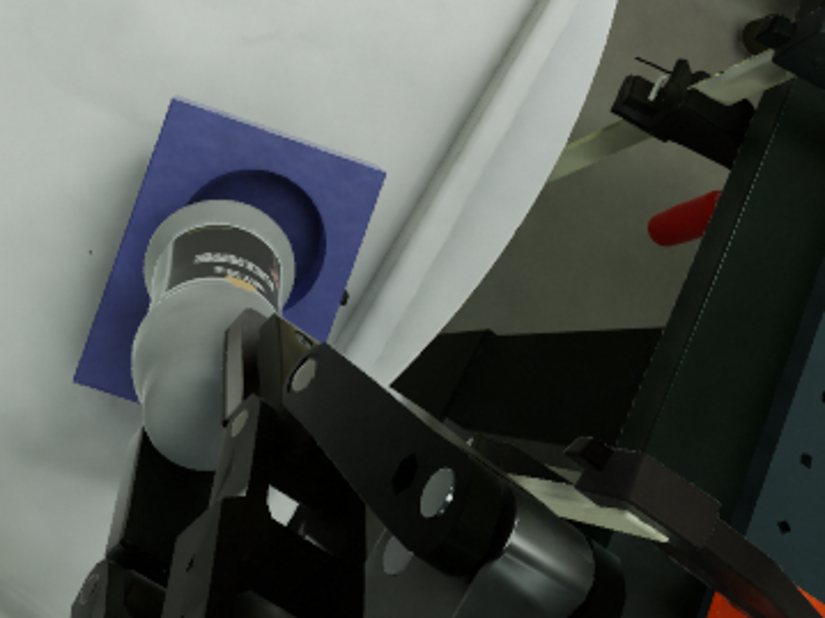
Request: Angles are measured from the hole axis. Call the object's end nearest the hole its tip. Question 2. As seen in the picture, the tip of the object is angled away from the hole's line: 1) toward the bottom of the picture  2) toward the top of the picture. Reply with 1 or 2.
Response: 2

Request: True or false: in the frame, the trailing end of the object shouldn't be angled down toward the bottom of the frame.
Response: True

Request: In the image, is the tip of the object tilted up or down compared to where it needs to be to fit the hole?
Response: up

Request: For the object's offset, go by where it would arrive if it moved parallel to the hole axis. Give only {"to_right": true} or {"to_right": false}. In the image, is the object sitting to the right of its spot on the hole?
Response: {"to_right": false}

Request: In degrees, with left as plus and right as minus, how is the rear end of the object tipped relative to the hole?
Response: +2°
